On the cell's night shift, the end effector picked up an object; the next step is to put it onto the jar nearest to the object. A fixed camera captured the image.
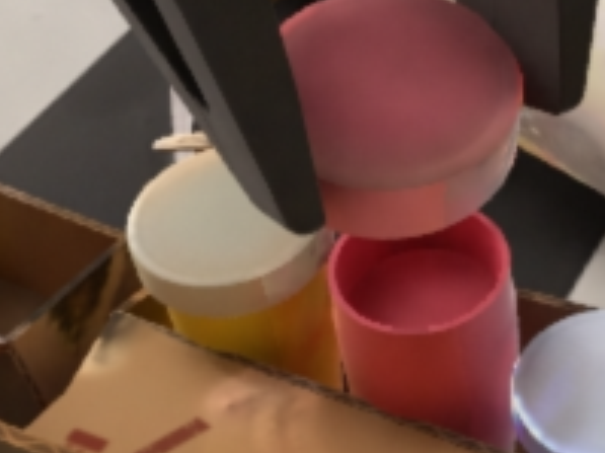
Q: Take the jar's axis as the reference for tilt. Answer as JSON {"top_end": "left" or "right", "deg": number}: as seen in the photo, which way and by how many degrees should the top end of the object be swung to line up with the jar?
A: {"top_end": "left", "deg": 6}
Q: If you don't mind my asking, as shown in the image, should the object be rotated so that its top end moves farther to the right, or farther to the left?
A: Its top end should move 6° farther to the left.
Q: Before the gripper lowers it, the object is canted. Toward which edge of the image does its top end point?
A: Right
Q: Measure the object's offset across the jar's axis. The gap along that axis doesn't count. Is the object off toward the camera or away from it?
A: toward
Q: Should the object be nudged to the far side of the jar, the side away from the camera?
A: Yes
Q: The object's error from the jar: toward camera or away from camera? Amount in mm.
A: Toward camera, 5.1 mm.
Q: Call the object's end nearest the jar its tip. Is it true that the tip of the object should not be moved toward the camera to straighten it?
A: No
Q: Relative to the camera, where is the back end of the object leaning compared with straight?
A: Toward the camera
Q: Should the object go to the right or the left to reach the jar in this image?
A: The right
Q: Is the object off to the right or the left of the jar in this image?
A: The left
